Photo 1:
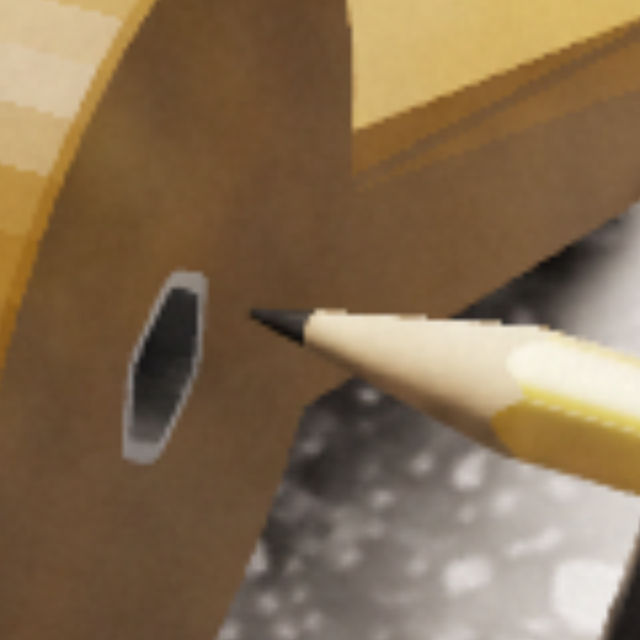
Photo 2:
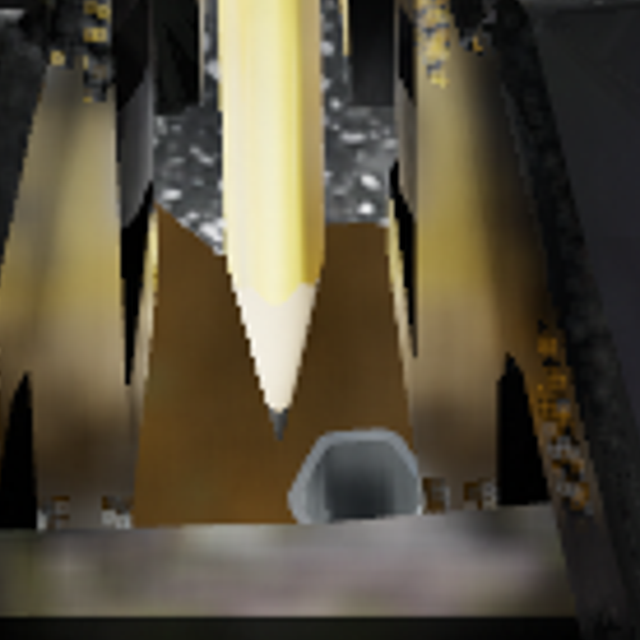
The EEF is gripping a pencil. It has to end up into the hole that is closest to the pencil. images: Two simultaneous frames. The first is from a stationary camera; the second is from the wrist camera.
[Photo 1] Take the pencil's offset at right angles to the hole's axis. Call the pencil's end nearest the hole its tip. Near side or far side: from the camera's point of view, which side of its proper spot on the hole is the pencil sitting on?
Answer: Far side

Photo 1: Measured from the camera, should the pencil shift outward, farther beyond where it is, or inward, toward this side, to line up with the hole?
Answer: Inward

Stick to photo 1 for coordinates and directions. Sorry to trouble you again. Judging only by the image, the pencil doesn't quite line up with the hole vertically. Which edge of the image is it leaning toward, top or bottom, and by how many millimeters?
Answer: Top, 3.9 mm
